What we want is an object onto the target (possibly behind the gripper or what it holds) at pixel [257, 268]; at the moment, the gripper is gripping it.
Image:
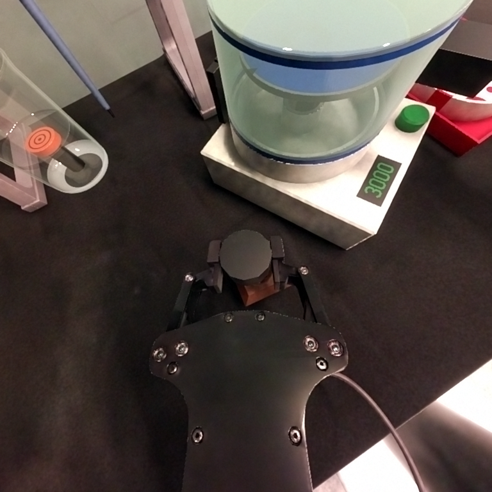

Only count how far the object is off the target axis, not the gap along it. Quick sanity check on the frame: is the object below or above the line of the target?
Above

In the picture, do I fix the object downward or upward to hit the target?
Fix it downward in the picture.

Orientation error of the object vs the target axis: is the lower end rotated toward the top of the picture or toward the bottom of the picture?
down

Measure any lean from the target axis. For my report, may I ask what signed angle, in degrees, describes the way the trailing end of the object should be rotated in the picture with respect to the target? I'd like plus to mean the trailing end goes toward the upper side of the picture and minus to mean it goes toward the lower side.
-6°
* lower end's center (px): [247, 263]
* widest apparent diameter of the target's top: 31 px
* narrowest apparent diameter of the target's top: 31 px
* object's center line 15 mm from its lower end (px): [245, 256]
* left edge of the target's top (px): [241, 268]
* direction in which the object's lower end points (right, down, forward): [0.09, 0.37, 0.92]

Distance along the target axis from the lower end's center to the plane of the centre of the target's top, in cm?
Hard to tell from nearly end-on: roughly 0.00 to 1.50 cm. A side view would help.
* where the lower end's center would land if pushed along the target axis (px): [248, 264]
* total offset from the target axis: 0.74 cm
